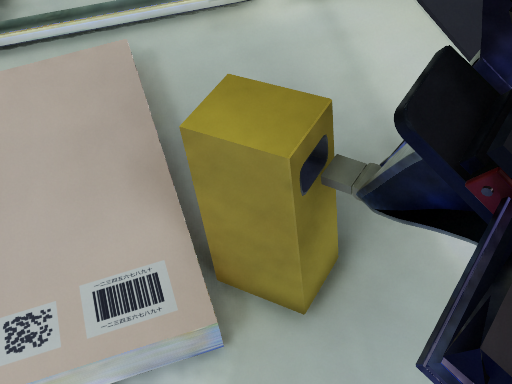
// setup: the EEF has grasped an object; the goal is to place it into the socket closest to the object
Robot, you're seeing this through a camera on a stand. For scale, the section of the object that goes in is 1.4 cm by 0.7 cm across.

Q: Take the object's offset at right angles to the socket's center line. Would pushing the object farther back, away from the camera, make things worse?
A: Yes

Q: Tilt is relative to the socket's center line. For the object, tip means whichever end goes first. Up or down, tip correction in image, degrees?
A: Down 3°

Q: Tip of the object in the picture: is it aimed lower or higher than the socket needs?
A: higher

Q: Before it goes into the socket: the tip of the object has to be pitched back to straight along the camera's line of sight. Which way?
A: Toward the lens

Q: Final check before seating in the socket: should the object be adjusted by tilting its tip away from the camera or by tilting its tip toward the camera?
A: It should be adjusted by tilting its tip 3° toward the camera.

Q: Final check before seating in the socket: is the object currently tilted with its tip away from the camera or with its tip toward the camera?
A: It is tilted with its tip 3° away from the camera.
